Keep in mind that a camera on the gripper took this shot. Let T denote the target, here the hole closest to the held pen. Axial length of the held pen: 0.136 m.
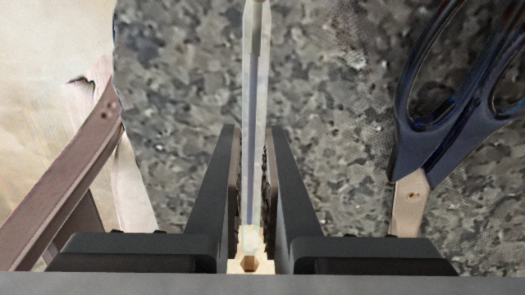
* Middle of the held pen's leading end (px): (250, 248)
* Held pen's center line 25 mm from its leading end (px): (250, 215)
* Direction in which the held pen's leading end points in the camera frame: [-0.04, 0.73, 0.68]
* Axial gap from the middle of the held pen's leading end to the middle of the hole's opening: 2.2 mm
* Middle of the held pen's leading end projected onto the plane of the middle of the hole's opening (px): (249, 250)
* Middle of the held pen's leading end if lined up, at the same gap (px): (250, 262)

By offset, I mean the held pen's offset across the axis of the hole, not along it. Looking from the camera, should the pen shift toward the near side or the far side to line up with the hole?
Near side

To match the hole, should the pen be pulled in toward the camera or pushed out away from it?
Pulled in

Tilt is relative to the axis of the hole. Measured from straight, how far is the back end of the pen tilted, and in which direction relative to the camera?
9°, away from the camera

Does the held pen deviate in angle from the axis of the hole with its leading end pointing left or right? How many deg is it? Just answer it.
Right, 1°
